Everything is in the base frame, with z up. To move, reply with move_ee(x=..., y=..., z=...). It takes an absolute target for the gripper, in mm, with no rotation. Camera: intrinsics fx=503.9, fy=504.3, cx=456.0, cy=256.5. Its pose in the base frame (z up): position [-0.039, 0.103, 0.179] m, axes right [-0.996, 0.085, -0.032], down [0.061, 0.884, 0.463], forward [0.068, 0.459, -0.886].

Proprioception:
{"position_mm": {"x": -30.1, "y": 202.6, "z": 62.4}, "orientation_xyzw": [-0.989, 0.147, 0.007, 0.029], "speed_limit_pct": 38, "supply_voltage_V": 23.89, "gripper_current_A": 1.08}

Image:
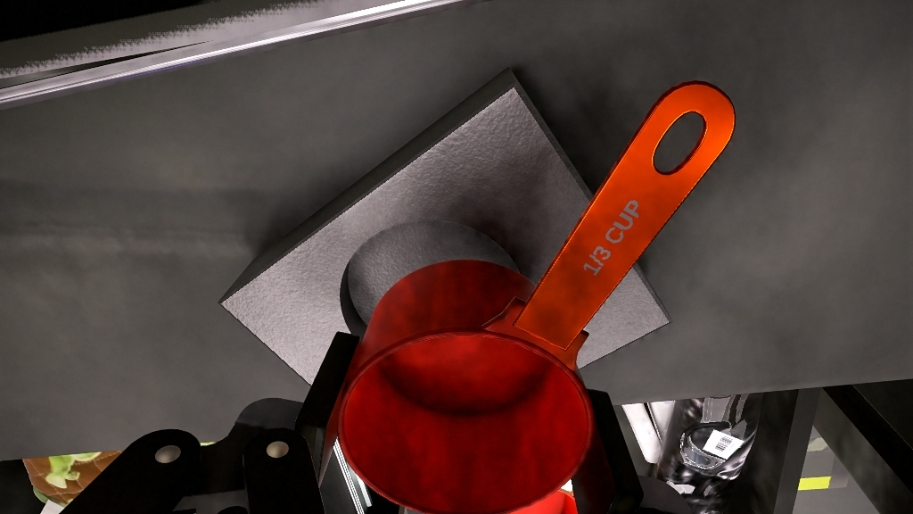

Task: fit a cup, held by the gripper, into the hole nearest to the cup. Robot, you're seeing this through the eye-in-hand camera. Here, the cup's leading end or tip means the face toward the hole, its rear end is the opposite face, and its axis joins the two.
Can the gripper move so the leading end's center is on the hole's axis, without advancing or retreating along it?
move_ee(x=-19.1, y=198.6, z=62.4)
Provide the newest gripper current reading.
1.08 A
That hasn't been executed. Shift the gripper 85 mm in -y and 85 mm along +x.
move_ee(x=54.9, y=117.6, z=62.4)
